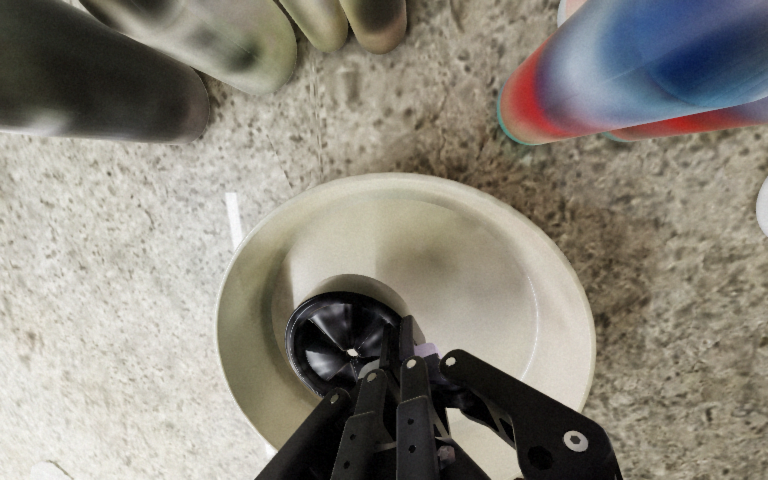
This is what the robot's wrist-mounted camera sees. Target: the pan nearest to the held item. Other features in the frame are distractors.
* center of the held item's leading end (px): (357, 327)
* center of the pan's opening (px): (390, 366)
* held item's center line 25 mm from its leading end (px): (349, 350)
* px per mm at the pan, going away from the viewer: 1.1
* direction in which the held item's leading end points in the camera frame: [0.12, -0.28, 0.95]
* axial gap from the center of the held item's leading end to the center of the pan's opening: 0.4 mm
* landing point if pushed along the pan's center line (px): (357, 327)
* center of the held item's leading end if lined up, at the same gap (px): (390, 367)
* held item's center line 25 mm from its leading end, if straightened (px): (349, 349)

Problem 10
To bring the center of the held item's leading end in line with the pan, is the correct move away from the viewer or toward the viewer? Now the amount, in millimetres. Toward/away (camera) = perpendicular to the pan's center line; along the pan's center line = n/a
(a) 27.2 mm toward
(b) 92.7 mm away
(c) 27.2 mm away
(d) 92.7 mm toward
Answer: c

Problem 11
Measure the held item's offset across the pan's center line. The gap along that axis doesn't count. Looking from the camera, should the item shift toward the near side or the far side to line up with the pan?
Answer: Far side

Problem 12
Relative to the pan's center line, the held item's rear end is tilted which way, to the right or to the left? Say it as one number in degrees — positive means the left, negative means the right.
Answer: 0.7

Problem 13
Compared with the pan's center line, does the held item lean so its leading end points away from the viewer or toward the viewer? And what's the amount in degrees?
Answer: toward, 1.4°
